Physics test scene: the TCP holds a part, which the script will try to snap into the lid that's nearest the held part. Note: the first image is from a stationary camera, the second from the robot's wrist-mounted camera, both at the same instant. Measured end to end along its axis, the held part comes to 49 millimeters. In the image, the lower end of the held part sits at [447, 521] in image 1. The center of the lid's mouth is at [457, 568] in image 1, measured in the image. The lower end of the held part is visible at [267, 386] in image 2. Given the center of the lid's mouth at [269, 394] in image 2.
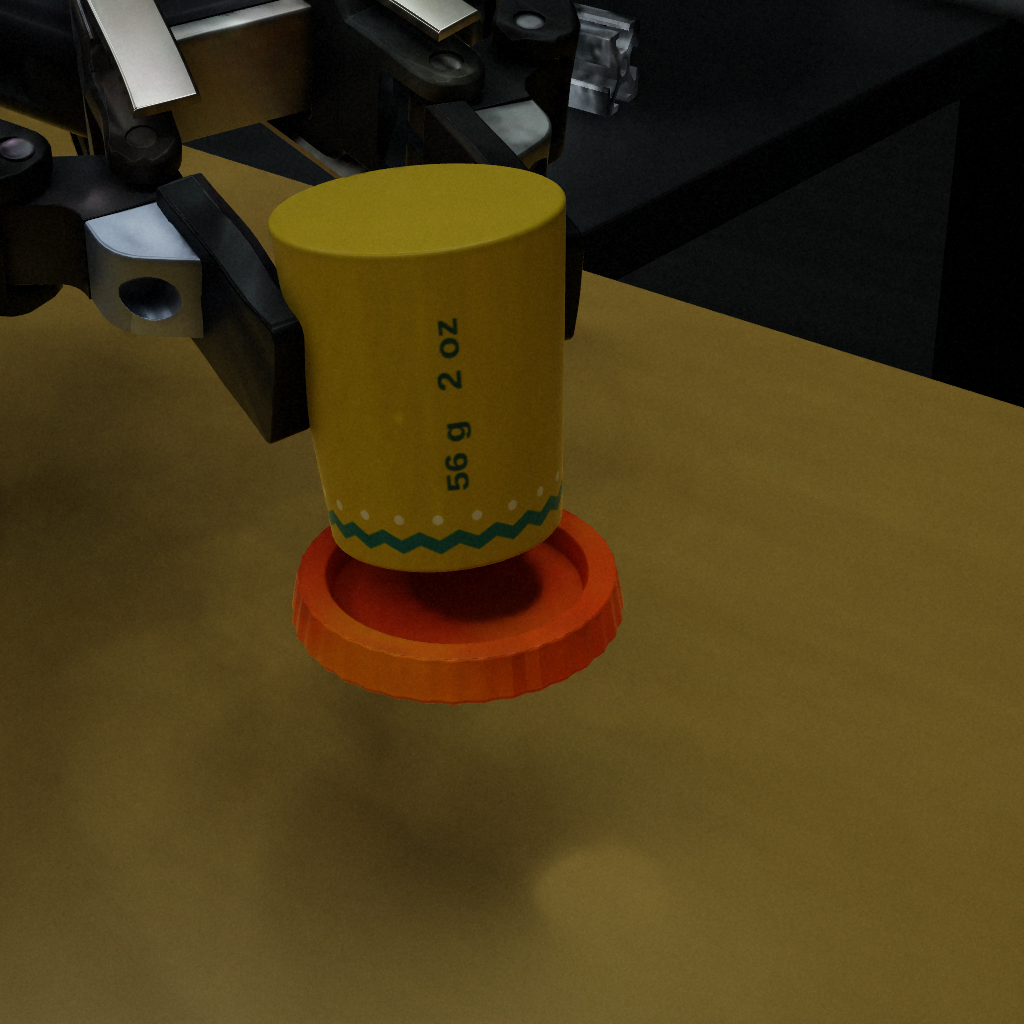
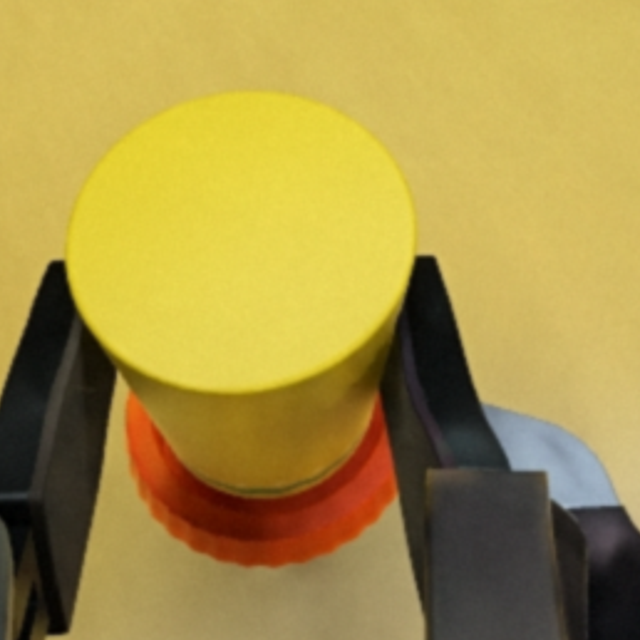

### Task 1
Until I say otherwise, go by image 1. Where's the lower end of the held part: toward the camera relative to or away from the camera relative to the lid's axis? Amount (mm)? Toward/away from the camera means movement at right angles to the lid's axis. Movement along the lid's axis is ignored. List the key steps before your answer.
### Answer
Image 1: leading end at [447, 521], lid at [457, 568]
Image 2: leading end at [267, 386], lid at [269, 394]
Let g be the gap along the axis, d the offset away from image 1's camera, and s the offset to the right in image 1
s ≈ -1.3 mm
In image 1 it looks 7.0 mm out along the axis: 0.84 g + 0.54 d = 7.0
In image 2 it looks 1.2 mm out along the axis: 0.49 g - 0.72 d + 0.49 s = 1.2
Solving: g = 6.9 mm, d = 2.2 mm
Answer: Away, 2.2 mm
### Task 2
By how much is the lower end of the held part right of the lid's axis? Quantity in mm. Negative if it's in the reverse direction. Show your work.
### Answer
Leading end at [447, 521], lid at [457, 568]
Gap along the axis ≈ 6.9 mm
Pushed straight in, it lands at [448, 560]
Its miss has a component of 8.6 px left
Scale that way ≈ 6.65 px/mm
Offset = 8.6 / 6.65 = 1.3 mm
Answer: -1.3
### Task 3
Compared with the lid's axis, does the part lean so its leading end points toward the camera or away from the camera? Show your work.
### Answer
If it were straight, the part would be seen about 59° from end-on
It's seen about 65° from end-on
Its back end leans 65 - 59 = 6° away from the camera, so its leading end points toward the camera
Answer: Toward
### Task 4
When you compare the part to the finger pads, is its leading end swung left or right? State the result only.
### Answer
Left
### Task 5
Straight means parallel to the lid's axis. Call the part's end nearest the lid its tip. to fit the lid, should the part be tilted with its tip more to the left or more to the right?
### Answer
left
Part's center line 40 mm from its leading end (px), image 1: [422, 266]
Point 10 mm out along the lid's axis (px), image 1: [455, 511]
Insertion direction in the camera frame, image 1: [0.01, 0.86, 0.52]
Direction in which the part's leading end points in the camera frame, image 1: [0.08, 0.90, 0.42]
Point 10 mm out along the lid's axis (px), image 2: [265, 362]
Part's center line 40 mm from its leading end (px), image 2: [247, 260]
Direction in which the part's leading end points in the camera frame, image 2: [0.01, 0.64, 0.76]
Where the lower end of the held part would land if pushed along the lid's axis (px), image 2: [270, 408]
